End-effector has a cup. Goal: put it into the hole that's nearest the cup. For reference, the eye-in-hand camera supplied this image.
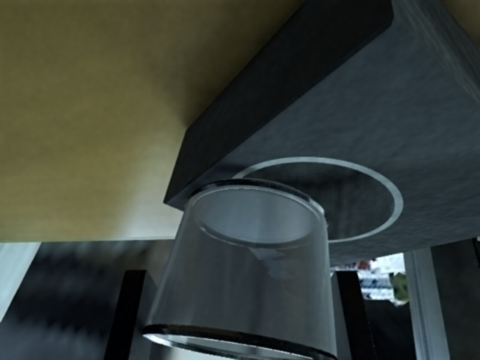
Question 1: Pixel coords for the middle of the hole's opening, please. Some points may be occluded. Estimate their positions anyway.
(307, 208)
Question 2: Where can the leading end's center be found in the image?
(255, 213)
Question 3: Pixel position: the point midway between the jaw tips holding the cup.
(241, 266)
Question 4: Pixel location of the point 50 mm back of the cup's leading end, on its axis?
(238, 349)
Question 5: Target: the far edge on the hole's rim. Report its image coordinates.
(300, 239)
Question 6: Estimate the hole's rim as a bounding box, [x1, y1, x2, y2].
[230, 161, 394, 240]
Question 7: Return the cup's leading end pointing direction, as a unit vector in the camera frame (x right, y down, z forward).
[0.14, -0.83, 0.54]
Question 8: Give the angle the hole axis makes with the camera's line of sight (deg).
62°
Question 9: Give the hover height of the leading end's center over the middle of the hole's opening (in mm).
1 mm
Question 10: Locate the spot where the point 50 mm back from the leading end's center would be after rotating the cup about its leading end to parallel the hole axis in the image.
(236, 349)
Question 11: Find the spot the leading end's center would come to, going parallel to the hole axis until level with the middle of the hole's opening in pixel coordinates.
(255, 211)
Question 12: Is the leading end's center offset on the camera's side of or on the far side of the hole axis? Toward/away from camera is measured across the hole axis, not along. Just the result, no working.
far side
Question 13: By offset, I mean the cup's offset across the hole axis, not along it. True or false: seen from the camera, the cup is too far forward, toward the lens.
False
